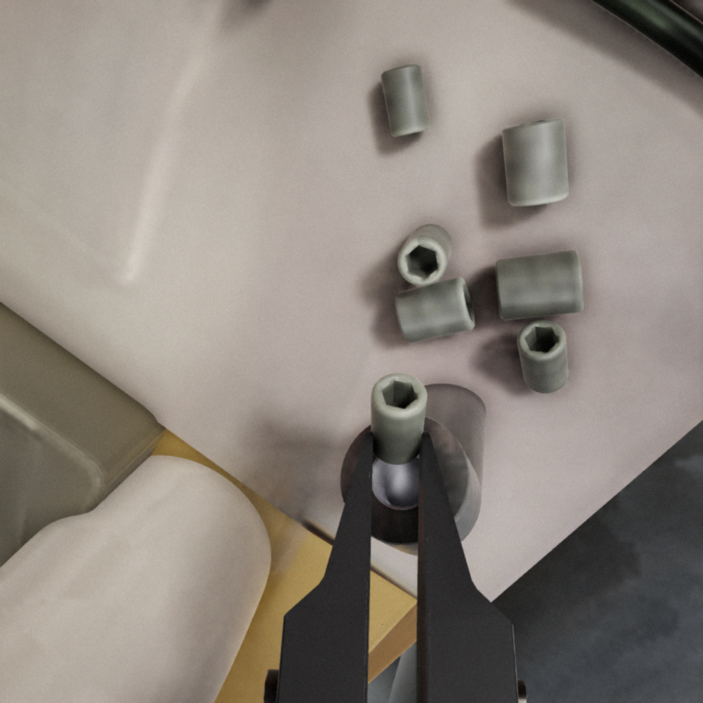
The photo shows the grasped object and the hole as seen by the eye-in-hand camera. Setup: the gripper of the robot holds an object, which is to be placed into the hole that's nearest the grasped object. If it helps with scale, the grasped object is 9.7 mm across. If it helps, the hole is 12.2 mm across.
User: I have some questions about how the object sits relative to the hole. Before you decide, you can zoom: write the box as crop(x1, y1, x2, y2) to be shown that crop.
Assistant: crop(300, 350, 490, 540)
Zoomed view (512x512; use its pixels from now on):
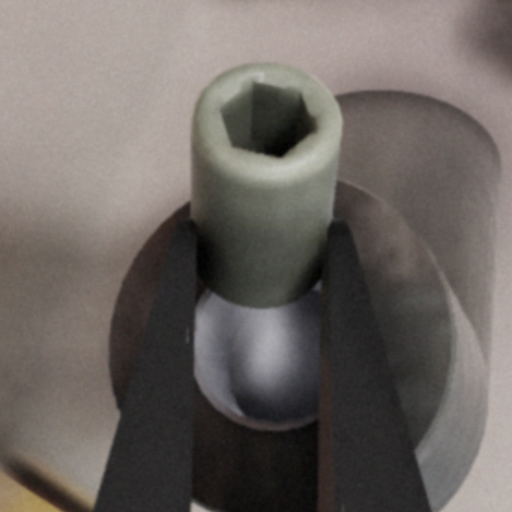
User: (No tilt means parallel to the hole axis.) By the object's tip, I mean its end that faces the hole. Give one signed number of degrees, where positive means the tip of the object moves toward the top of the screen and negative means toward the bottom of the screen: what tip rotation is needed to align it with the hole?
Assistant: 17.2
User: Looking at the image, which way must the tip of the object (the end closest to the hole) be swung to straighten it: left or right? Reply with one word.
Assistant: right
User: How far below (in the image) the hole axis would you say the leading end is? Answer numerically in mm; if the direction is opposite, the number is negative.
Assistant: -5
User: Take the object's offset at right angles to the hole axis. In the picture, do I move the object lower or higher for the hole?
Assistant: Move it lower in the picture.
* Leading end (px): (258, 254)
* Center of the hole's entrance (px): (275, 339)
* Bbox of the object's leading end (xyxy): [190, 198, 327, 314]
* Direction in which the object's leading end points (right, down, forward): [0.02, 0.66, 0.75]
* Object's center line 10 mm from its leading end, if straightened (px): (224, 216)
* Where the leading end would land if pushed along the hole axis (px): (279, 277)
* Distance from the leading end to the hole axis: 5 mm
